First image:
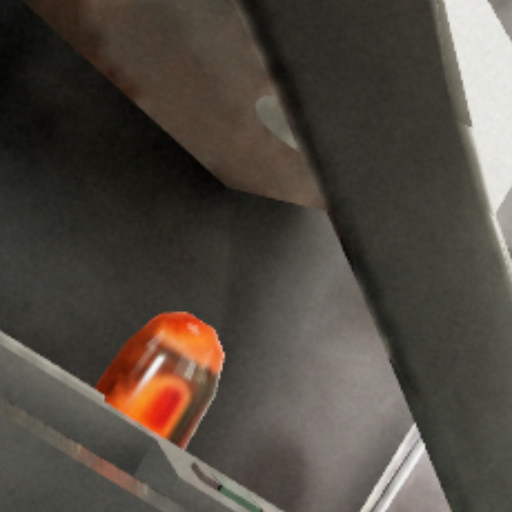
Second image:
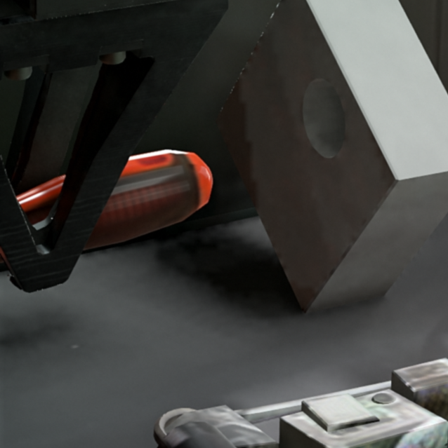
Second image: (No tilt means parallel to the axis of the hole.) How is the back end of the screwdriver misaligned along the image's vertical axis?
Tilted down
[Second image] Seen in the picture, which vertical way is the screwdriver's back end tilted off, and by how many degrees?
Down, 5°
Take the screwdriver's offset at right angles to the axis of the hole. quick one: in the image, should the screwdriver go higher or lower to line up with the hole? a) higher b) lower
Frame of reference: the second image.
a
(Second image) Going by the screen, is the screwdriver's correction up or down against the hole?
The correction is up on the screen.
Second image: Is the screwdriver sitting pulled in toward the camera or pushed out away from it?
Pushed out away from the camera, 3.1 mm.
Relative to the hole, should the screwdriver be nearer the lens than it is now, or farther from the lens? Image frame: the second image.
Nearer
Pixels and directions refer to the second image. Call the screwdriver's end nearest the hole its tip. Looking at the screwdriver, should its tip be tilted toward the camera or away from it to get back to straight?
away
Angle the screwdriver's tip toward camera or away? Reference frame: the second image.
away
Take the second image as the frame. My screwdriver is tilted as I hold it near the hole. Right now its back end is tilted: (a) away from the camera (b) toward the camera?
a
